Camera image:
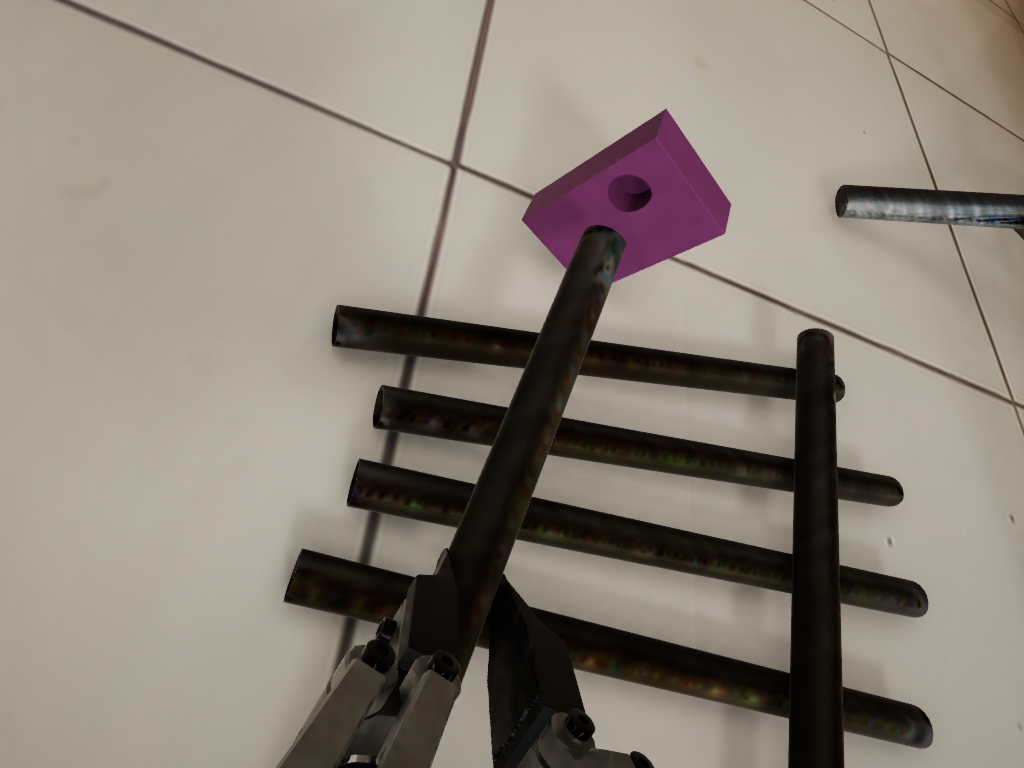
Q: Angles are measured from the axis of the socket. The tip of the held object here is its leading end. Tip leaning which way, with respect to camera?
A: Toward the camera.
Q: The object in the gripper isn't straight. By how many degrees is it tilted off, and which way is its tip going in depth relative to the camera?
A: 8°, tip toward the camera
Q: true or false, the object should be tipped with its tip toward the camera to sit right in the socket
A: false
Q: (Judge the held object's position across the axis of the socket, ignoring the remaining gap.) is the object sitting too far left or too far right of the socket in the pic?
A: too far left
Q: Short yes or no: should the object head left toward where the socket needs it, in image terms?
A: No
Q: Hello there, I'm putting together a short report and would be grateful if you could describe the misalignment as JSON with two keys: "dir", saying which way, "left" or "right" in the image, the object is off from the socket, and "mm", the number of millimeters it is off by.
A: {"dir": "left", "mm": 3}
